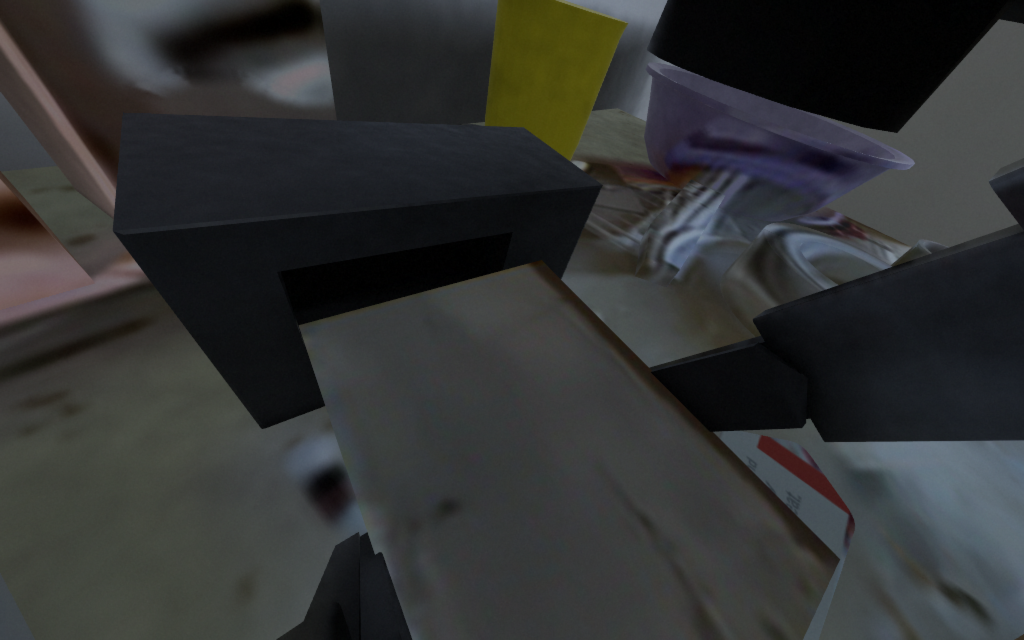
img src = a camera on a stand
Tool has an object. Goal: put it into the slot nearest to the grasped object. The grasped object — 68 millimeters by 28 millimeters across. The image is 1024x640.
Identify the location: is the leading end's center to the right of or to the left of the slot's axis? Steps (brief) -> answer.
Leading end at (441,321), slot at (416,285)
Gap along the axis ≈ 17.4 mm
Pushed straight in, it lands at (418,283)
Its miss has a component of 2.4 px to the right
Scale that way ≈ 3.15 px/mm
Offset = 2.4 / 3.15 = 0.8 mm
Answer: Right
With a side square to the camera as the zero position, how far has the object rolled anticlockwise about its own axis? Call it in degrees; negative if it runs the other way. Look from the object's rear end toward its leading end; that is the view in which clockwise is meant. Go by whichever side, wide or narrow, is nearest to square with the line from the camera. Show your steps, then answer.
Across its leading end, its midline runs from (314,362) to (531,292)
Square to the camera, that would run from (336,386) to (534,263)
So it's rolled about 23° clockwise
Answer: -23
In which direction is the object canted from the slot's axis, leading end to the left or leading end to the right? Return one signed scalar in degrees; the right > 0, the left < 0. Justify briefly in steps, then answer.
Leading end at (441,321)
50 mm back along its center line: (540,474)
If it were straight, that would be at (539,475)
The difference has a component of 2.3 px to the right
At about 4.55 px/mm, that's 2.3 / 4.55 = 0.5 mm
Its rear end leans asin(0.5 / 50) = 1° that way, so its leading end points to the left
Answer: -1
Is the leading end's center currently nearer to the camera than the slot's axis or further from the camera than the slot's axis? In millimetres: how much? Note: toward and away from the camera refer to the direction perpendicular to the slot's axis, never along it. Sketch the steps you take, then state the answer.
Leading end at (441,321), slot at (416,285)
Gap along the axis ≈ 17.4 mm
Pushed straight in, it lands at (418,283)
Its miss has a component of 0.2 px nearer to the camera
Scale that way ≈ 2.16 px/mm
Offset = 0.2 / 2.16 = 0.1 mm
Answer: Nearer, 0.1 mm
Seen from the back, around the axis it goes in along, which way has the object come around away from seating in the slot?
Counterclockwise
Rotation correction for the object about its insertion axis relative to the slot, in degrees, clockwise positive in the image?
+2
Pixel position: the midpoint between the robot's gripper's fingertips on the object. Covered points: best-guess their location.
(528,469)
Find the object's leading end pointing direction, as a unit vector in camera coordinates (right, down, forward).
[-0.55, -0.68, 0.48]
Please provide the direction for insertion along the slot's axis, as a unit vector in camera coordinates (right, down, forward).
[-0.54, -0.69, 0.48]
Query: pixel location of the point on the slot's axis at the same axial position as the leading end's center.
(439,322)
